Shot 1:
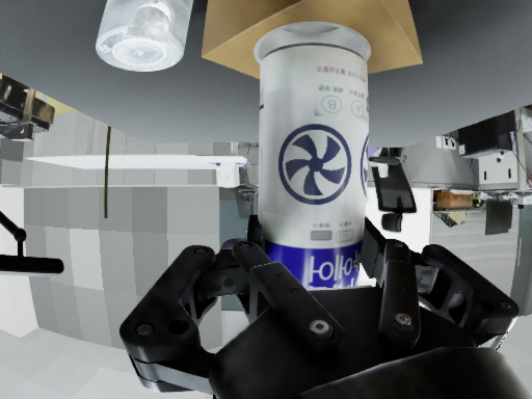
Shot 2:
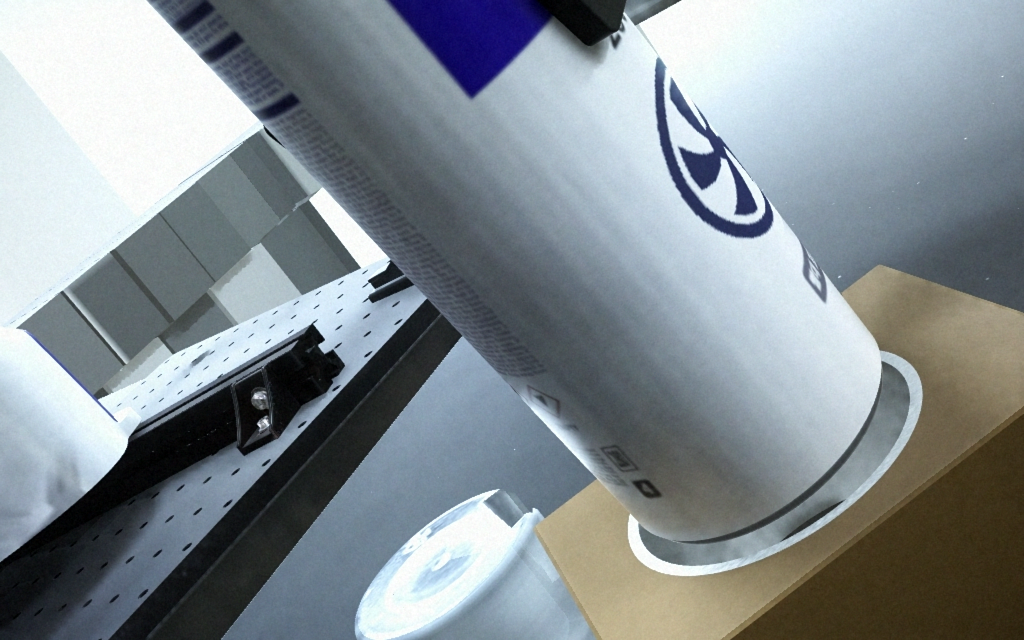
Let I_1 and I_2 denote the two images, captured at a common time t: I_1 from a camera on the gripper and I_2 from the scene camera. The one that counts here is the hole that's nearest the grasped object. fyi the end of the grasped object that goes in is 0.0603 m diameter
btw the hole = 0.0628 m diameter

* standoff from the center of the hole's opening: 5.6 mm
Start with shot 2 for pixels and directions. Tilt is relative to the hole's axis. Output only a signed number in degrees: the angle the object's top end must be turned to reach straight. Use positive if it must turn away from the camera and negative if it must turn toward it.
6
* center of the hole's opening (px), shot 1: (312, 54)
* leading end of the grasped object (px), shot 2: (755, 431)
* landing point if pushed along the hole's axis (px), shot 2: (769, 451)
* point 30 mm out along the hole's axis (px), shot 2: (689, 343)
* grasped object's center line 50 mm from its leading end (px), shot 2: (609, 259)
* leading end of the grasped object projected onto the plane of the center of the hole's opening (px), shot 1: (313, 54)
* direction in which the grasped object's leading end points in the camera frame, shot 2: [0.63, 0.69, 0.37]
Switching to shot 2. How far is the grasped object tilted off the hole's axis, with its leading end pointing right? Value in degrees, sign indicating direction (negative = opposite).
+5
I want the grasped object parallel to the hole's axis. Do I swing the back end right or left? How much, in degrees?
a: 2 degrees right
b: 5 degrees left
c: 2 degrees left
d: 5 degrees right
d
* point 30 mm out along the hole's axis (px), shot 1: (314, 101)
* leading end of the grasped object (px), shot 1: (313, 62)
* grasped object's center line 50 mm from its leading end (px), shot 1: (313, 147)
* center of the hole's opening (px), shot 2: (767, 455)
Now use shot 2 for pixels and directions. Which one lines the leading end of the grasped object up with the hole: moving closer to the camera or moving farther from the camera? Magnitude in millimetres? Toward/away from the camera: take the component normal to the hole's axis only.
closer, 0.8 mm
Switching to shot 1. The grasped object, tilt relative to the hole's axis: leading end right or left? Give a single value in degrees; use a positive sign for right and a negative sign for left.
+2
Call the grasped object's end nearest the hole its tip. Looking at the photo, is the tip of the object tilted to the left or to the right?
To the right.
